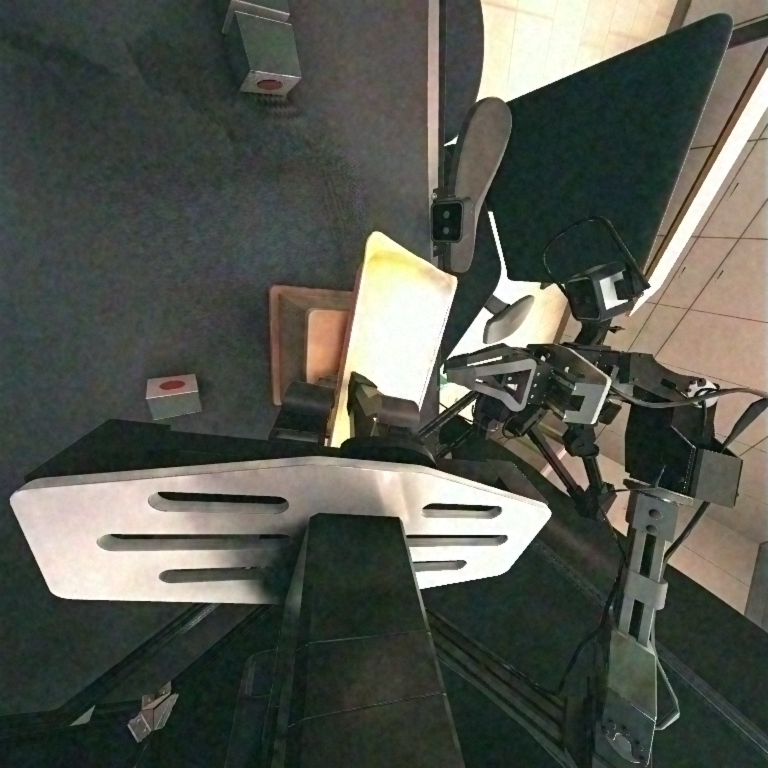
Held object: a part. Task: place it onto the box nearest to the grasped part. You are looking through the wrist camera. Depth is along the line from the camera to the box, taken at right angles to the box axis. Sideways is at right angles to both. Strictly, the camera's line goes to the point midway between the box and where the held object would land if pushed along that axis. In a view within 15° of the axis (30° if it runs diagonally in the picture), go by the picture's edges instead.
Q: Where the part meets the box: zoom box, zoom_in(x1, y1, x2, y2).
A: zoom_in(150, 150, 550, 550)
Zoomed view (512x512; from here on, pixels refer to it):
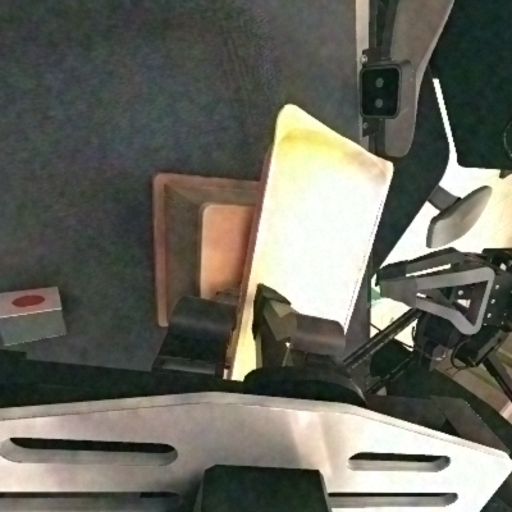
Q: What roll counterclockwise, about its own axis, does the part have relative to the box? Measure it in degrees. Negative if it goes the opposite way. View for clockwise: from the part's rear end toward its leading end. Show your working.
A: Across its leading end, its midline runs from (279,390) to (336,152)
Matched to the box, that would run from (288,385) to (326,148)
So it's rolled about 7° clockwise
Answer: -7
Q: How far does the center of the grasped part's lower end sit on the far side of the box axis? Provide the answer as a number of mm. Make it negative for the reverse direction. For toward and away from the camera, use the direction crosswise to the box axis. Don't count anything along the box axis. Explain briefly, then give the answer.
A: Leading end at (304,286), box at (286,298)
Gap along the axis ≈ 19.8 mm
Pushed straight on, it lands at (289,276)
Its miss has a component of 11.2 px toward the camera
Scale that way ≈ 0.85 px/mm
Offset = 11.2 / 0.85 = 13.2 mm
Answer: -13.2
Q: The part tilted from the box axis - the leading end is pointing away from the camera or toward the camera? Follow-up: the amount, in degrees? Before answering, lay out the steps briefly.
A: If it were straight, the part would be seen about 48° from end-on
It's seen about 57° from end-on
Its rear end leans 57 - 48 = 9° away from the camera, so its leading end points toward the camera
Answer: 9 deg toward
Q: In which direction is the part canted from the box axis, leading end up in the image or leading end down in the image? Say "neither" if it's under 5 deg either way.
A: down
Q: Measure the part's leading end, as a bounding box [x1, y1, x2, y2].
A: [216, 118, 376, 425]
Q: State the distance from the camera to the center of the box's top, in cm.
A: 25.5 cm
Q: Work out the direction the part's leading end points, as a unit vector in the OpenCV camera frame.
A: [-0.76, -0.36, 0.54]
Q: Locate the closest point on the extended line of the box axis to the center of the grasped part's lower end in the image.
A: (301,309)
